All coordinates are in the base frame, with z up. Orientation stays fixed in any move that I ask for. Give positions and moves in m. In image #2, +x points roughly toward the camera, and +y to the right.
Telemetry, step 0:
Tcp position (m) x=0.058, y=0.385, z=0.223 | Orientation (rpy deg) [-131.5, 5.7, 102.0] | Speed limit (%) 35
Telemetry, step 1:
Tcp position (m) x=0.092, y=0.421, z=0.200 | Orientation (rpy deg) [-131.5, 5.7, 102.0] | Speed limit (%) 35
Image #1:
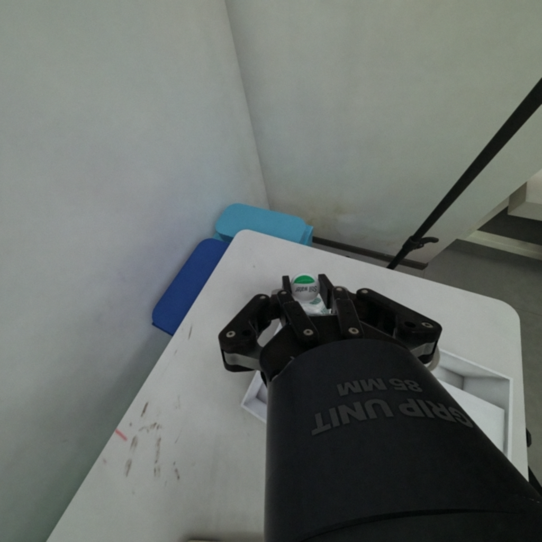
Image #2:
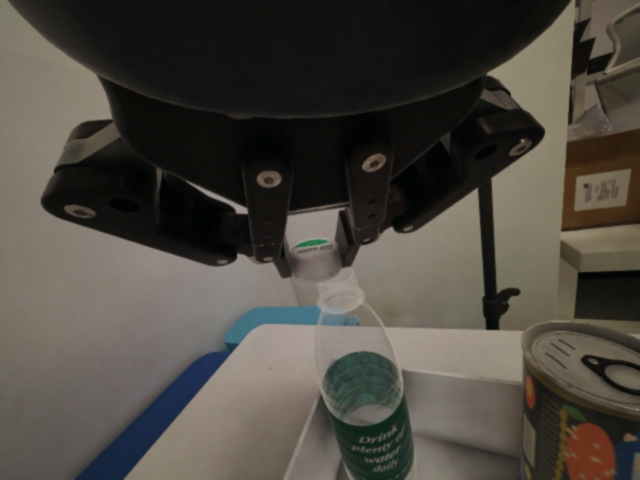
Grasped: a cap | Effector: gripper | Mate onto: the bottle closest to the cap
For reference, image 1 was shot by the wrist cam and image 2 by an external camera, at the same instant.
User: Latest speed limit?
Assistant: 35%
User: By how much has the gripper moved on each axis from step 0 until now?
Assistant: x=0.034, y=0.036, z=-0.023
